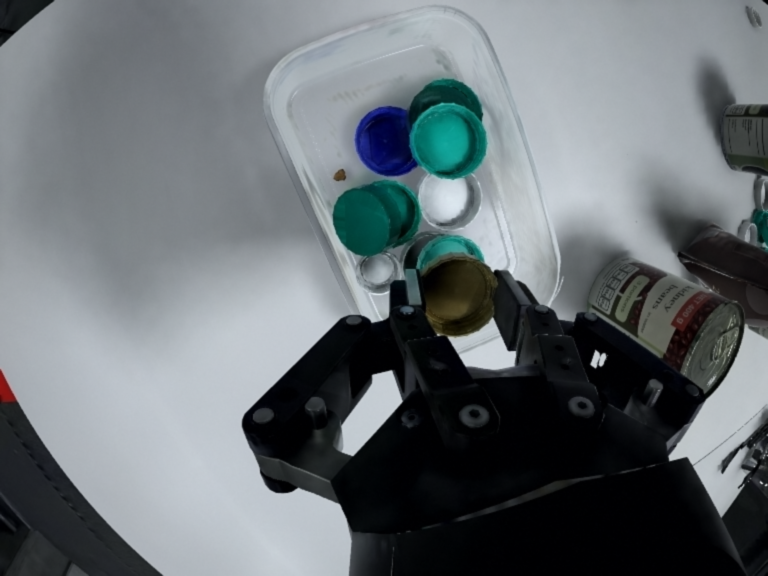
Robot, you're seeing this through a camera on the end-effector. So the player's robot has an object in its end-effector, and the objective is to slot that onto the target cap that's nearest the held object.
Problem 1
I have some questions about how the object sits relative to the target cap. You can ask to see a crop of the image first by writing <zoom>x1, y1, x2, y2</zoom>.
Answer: <zoom>360, 220, 530, 390</zoom>
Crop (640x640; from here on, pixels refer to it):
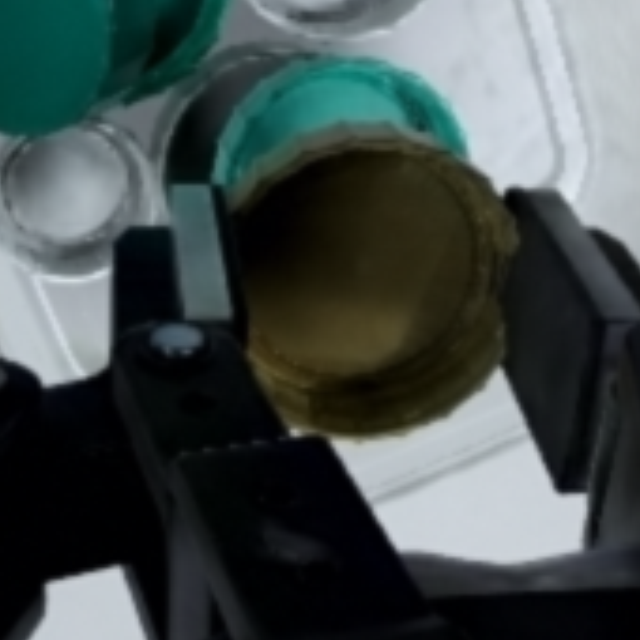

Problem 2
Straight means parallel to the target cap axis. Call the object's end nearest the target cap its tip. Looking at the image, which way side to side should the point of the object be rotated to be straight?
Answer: Left

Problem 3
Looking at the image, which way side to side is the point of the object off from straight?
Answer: Right

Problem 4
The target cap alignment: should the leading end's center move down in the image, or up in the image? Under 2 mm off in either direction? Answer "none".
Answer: none

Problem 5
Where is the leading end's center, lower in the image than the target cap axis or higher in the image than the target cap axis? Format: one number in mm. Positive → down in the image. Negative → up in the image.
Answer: 0
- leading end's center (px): [354, 263]
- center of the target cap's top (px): [351, 192]
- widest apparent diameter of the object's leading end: 304 px
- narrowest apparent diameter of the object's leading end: 277 px
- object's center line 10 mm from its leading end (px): [367, 294]
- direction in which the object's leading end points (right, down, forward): [0.03, -0.37, 0.93]
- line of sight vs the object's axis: 23.9 deg
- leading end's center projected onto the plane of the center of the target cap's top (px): [292, 191]
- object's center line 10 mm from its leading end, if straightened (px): [377, 290]
